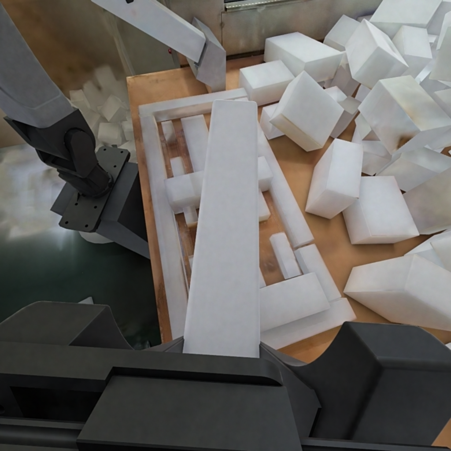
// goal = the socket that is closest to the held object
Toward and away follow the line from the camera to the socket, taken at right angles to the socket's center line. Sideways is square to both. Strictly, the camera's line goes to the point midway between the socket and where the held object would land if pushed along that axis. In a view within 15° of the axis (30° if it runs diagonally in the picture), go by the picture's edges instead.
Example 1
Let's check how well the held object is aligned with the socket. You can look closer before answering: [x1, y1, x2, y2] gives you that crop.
[110, 0, 250, 140]
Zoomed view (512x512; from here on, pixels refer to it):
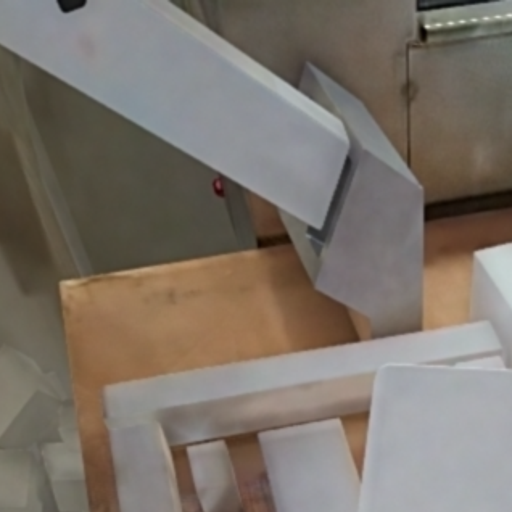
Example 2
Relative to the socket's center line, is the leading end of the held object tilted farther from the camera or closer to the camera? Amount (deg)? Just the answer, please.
closer, 5 degrees
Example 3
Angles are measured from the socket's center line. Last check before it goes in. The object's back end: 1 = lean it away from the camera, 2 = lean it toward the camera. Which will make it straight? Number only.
2
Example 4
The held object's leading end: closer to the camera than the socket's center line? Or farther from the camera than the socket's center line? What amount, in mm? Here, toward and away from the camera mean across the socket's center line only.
Unclear from this view: probably between 11.0 mm closer and 1.0 mm farther. I'd look again from closer, or from another side.
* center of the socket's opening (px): (327, 200)
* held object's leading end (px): (332, 178)
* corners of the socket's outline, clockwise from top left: (337, 138), (352, 162), (318, 259), (305, 234)
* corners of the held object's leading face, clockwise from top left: (343, 121), (351, 144), (321, 232), (314, 208)
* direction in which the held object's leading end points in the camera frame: [0.84, 0.06, 0.54]
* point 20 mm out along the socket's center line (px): (297, 181)
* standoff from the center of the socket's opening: 1.7 mm
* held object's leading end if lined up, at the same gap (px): (325, 199)
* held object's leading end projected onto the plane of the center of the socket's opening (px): (334, 180)
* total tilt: 5 degrees
